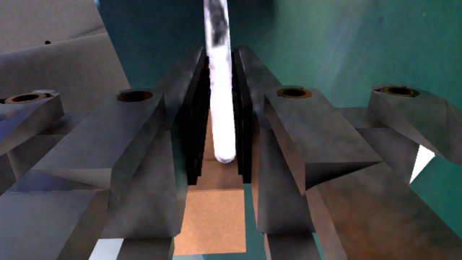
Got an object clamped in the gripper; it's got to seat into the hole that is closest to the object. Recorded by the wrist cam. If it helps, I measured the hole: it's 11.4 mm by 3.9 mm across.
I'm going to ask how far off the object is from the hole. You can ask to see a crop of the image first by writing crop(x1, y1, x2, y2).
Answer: crop(180, 100, 280, 200)
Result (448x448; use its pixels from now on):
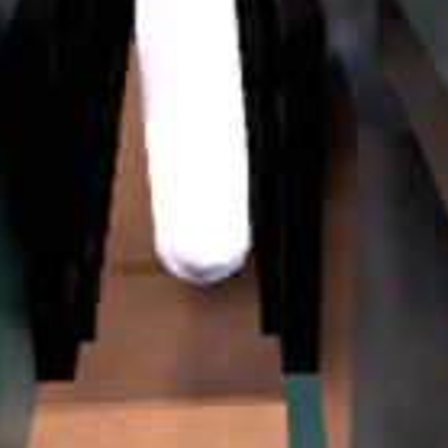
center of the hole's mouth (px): (159, 267)
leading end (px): (204, 275)
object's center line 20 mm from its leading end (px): (195, 127)
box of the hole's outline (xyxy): [111, 257, 207, 276]
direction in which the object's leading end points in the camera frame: [0.04, 0.84, 0.54]
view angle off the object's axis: 51 degrees
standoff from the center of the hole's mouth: 1.6 mm
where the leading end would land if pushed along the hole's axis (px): (205, 287)
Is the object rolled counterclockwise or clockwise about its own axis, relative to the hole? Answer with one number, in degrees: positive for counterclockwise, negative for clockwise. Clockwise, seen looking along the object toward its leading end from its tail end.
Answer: 2
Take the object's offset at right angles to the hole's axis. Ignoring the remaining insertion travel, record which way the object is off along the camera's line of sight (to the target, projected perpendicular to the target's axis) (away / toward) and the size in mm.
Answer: Toward, 5.9 mm
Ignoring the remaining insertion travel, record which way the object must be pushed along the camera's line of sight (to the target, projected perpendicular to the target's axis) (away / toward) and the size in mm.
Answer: Away, 5.9 mm
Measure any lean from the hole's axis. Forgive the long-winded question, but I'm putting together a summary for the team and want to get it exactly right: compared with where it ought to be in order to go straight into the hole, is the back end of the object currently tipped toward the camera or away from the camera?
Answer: Toward
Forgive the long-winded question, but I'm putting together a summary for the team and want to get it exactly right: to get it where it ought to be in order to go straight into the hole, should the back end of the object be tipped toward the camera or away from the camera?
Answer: Away
